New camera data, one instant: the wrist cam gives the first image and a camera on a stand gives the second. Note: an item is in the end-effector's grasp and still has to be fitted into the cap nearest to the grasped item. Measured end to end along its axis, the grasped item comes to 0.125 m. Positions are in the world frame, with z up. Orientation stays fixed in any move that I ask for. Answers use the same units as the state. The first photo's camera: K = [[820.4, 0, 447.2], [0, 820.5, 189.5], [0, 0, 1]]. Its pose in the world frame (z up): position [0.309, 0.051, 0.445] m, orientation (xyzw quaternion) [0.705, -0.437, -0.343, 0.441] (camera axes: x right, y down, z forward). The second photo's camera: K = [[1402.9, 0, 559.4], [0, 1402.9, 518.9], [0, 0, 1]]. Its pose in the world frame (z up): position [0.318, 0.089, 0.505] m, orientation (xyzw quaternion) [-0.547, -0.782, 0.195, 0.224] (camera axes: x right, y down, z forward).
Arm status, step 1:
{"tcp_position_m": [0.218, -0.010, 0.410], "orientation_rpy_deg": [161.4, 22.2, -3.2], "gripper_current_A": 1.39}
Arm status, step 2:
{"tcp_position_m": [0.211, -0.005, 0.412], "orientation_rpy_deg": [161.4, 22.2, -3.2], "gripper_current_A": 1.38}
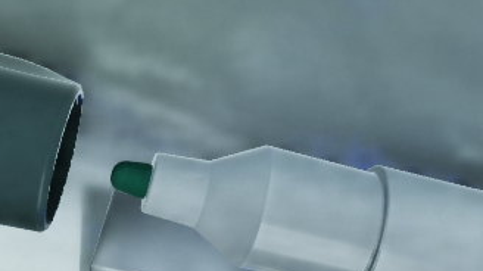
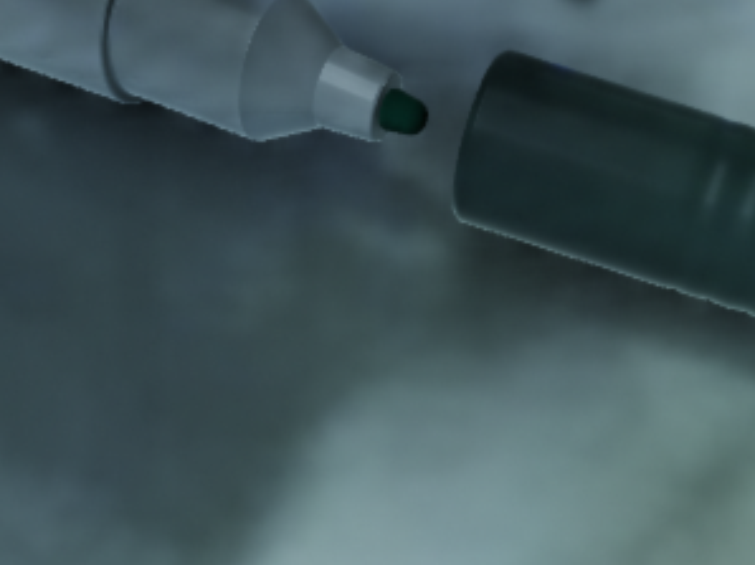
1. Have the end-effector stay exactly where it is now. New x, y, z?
[0.211, -0.005, 0.412]
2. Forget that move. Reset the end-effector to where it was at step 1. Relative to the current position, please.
[0.007, -0.005, -0.002]
